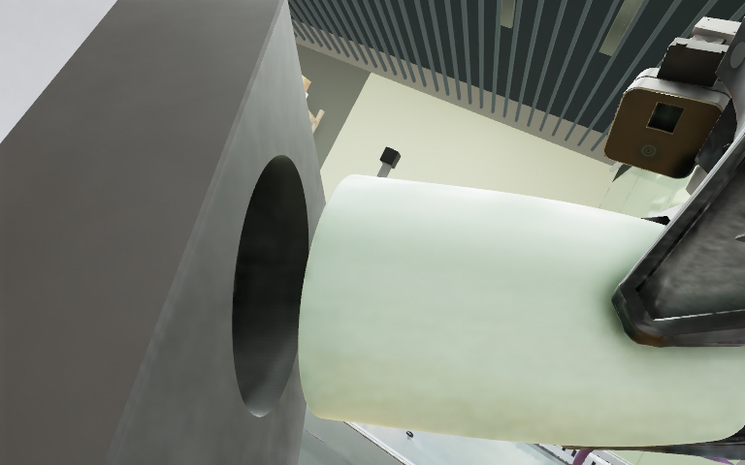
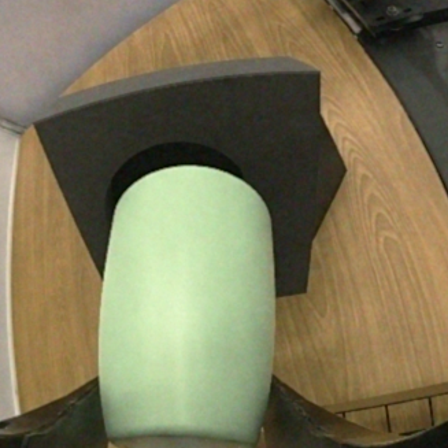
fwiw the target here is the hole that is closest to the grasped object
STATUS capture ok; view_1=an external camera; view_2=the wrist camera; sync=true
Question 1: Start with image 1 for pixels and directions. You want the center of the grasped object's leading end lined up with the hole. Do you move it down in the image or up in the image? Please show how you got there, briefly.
Leading end at x=346, y=291, hole at x=282, y=280
Gap along the axis ≈ 20.8 mm
Pushed straight in, it lands at x=285, y=287
Its miss has a component of 7.4 px down in the image
Scale that way ≈ 3.0 px/mm
Offset = 7.4 / 3.0 = 2.5 mm
So: Up
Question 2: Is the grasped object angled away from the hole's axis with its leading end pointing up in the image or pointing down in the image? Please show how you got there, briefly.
Leading end at x=346, y=291
50 mm back along its center line: x=499, y=310
If it were straight, that would be at x=495, y=299
The difference has a component of 10.2 px down in the image
At about 3.15 px/mm, that's 10.2 / 3.15 = 3.2 mm
Its back end leans asin(3.2 / 50) = 4° that way, so its leading end points up in the image
So: Up
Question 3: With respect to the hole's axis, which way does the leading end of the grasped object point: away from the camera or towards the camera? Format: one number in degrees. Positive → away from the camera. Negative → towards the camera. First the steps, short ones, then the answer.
If it were straight, the grasped object would be seen about 84° from end-on
It's seen about 74° from end-on
Its back end leans 84 - 74 = 10° towards the camera, so its leading end points away from the camera
So: +10
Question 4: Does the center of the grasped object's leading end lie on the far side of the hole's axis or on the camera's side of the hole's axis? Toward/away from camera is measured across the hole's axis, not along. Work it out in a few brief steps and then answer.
Image 1: leading end at x=346, y=291, hole at x=282, y=280
Image 2: leading end at x=191, y=231, hole at x=178, y=211
Let g be the gap along the axis, d the offset away from image 1's camera, and s the offset downward in image 1
s ≈ 2.5 mm
In image 1 it looks 21.5 mm out along the axis: 0.96 g + 0.27 d = 21.5
In image 2 it looks 5.7 mm across the axis (right is positive): 0.84 d + 0.54 s = 5.7
Solving: g = 20.9 mm, d = 5.2 mm
So: Far side
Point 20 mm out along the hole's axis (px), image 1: x=342, y=283
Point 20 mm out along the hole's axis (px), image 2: x=180, y=232
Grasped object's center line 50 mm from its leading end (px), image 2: x=187, y=316
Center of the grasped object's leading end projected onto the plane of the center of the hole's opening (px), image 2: x=189, y=209
